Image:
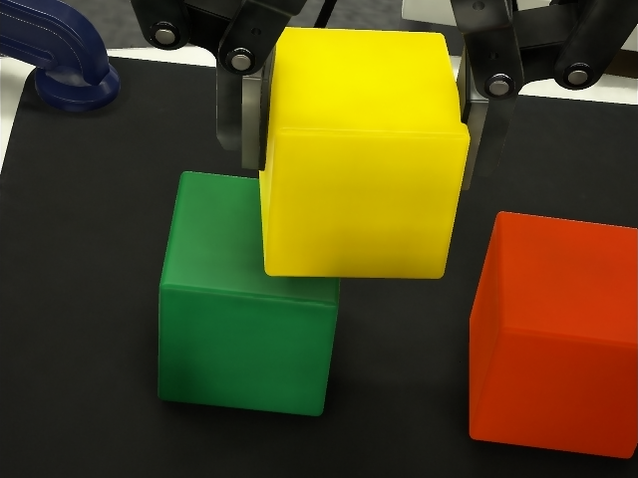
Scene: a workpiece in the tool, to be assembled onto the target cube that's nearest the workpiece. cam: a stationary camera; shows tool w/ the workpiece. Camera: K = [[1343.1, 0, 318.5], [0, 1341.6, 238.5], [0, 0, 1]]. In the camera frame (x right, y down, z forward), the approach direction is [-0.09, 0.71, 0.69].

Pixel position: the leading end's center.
(347, 221)
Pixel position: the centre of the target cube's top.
(256, 234)
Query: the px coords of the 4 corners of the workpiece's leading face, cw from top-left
(258, 166), (420, 169), (443, 281), (264, 279)
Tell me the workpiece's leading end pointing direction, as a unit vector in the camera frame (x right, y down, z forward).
[-0.08, 0.75, 0.66]
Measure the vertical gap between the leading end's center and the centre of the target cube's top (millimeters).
4 mm
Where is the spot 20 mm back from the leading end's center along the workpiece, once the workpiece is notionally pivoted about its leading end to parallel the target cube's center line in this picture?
(355, 169)
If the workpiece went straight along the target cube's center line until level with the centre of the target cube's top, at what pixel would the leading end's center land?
(345, 232)
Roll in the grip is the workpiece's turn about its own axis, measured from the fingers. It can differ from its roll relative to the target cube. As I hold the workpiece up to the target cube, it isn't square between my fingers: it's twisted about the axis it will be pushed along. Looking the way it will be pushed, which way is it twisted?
Counterclockwise
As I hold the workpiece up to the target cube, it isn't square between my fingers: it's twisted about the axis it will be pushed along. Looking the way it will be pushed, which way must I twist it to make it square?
Clockwise
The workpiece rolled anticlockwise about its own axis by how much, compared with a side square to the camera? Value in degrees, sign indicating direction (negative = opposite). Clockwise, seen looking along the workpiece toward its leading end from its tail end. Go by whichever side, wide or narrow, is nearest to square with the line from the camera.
+10
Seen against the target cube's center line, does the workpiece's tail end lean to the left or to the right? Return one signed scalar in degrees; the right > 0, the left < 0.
-1
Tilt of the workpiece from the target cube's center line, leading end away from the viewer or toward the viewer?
toward
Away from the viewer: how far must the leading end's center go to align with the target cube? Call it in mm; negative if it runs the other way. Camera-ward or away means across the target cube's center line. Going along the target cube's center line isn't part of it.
-5
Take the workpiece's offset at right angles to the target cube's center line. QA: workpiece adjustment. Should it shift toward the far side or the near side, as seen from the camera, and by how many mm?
Near side, 5 mm
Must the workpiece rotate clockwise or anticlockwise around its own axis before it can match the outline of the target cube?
clockwise
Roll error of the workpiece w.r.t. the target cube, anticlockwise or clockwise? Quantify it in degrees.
anticlockwise, 7 degrees
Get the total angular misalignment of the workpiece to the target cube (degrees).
3 degrees
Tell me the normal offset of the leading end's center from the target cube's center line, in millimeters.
26 mm
